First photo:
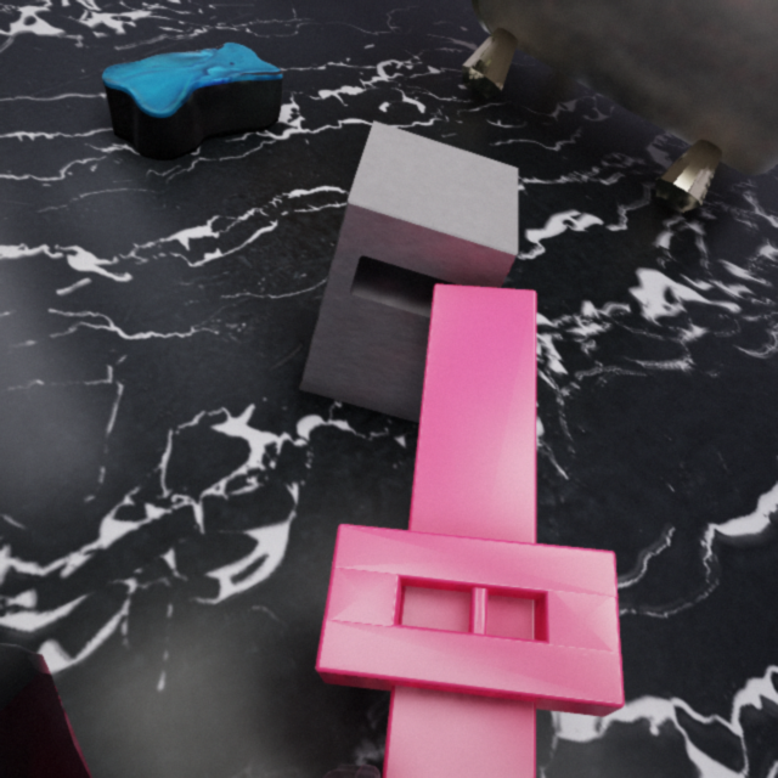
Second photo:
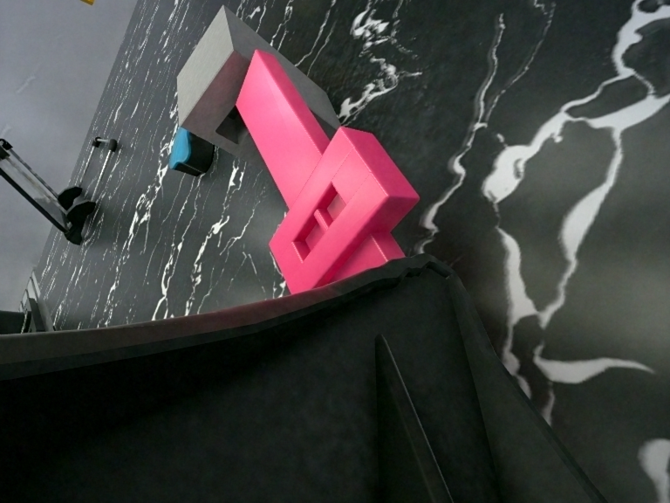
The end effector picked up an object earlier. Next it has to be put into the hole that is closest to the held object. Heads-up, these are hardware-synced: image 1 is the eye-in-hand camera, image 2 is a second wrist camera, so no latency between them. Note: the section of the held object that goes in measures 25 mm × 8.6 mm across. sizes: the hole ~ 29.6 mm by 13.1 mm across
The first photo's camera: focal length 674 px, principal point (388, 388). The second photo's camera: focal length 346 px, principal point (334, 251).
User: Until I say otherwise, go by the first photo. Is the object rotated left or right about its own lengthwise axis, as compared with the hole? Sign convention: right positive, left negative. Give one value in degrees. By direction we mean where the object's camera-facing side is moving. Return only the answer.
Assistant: -16
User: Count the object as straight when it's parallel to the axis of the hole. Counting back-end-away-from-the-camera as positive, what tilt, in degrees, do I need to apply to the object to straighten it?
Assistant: -12 degrees
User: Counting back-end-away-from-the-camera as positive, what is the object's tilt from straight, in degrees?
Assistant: 12 degrees
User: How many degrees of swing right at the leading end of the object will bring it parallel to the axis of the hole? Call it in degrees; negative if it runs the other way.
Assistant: 1
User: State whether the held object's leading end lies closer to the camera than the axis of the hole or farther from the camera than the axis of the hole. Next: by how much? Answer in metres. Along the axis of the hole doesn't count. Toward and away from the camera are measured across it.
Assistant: closer, 0.0039 m
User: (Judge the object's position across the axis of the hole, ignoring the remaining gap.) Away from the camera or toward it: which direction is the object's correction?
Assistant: Away from the camera.
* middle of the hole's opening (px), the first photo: (409, 291)
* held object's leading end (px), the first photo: (483, 296)
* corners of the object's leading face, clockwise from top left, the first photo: (434, 282), (537, 289), (531, 311), (433, 304)
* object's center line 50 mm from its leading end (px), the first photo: (473, 480)
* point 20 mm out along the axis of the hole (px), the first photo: (400, 342)
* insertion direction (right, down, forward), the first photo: [0.13, -0.72, 0.68]
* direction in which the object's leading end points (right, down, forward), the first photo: [0.12, -0.84, 0.52]
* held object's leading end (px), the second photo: (254, 80)
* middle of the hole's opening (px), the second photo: (244, 116)
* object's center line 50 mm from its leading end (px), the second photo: (301, 163)
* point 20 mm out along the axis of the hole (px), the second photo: (250, 143)
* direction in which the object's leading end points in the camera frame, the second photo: [-0.44, -0.79, 0.43]
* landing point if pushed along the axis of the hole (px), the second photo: (252, 75)
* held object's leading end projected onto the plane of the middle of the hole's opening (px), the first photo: (484, 287)
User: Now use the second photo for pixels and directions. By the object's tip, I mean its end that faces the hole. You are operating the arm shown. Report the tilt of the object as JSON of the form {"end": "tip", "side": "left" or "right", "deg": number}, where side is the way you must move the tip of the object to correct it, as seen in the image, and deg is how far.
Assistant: {"end": "tip", "side": "right", "deg": 10}
